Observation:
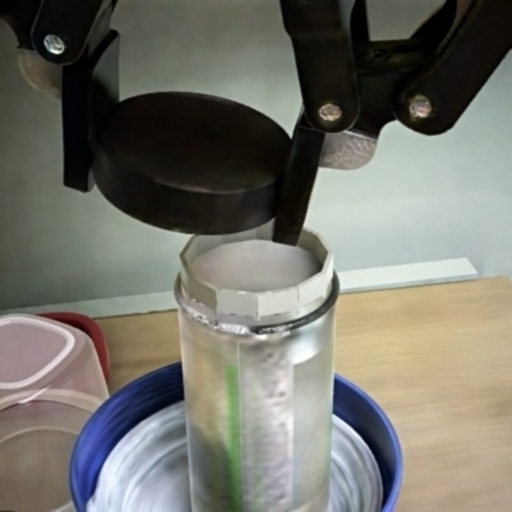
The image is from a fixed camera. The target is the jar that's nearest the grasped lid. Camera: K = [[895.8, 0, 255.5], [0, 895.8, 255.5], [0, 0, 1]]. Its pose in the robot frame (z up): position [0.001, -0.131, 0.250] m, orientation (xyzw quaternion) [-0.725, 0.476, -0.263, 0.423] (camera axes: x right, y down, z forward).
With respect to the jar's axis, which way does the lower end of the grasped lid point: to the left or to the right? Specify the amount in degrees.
10° left
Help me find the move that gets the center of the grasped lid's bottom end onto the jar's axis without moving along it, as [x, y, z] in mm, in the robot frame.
[19.7, -8.7, 0.0]
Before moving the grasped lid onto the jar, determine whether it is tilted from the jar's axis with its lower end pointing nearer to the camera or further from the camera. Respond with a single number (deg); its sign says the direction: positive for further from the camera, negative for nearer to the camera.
6
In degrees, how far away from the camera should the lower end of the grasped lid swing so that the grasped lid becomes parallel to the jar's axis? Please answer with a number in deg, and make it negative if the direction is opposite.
-6
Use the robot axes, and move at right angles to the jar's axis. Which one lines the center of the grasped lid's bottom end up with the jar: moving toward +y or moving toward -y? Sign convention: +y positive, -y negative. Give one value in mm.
-8.7
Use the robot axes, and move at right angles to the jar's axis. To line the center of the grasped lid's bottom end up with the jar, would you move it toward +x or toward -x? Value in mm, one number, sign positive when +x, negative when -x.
19.7
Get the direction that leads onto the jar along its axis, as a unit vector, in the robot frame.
[0.00, 0.00, -1.00]
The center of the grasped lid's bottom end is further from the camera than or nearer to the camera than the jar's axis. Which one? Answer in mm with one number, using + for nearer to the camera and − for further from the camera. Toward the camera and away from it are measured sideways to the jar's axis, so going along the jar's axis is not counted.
13.6
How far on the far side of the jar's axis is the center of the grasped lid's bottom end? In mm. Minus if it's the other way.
-13.6
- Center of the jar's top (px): (256, 253)
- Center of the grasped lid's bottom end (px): (191, 178)
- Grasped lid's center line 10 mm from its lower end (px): (196, 144)
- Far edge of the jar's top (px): (253, 218)
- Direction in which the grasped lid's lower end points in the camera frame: [-0.16, 0.80, 0.58]
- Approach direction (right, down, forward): [0.02, 0.86, 0.50]
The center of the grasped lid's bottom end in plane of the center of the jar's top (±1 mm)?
No
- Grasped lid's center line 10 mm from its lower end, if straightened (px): (189, 142)
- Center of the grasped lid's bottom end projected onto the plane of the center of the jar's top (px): (198, 281)
